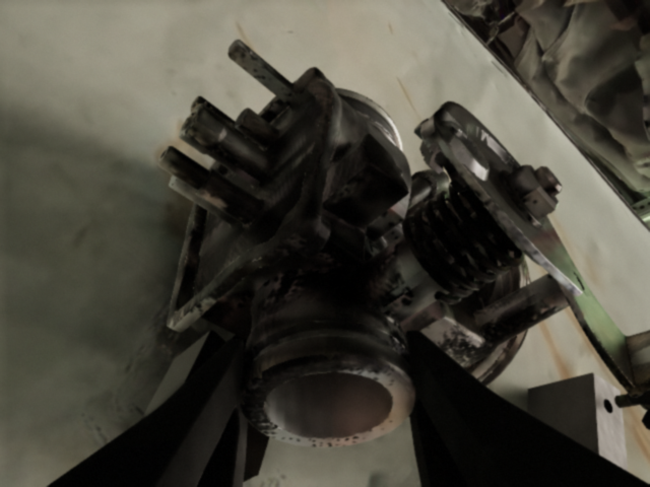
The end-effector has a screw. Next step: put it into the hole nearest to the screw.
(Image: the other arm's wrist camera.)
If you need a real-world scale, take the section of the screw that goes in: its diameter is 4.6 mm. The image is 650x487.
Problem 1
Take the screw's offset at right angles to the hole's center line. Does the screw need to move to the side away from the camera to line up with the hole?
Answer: No
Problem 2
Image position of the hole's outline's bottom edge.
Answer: (610, 413)
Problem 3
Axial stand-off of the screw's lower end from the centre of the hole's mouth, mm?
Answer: 3.4 mm
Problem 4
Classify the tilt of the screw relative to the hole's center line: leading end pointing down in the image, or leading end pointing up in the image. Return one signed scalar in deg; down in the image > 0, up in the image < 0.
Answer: -1
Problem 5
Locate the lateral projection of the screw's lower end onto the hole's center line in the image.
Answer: (616, 404)
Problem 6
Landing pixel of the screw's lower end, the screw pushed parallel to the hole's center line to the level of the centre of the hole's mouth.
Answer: (609, 403)
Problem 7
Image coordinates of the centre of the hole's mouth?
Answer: (608, 406)
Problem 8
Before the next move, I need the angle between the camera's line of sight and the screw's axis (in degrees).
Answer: 60
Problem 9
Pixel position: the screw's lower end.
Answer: (617, 401)
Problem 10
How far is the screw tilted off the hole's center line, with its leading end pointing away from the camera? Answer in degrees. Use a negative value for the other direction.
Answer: 2
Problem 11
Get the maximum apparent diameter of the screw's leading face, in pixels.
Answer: 13
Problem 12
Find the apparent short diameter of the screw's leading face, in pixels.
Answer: 7
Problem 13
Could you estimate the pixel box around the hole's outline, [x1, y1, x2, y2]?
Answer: [603, 399, 612, 413]
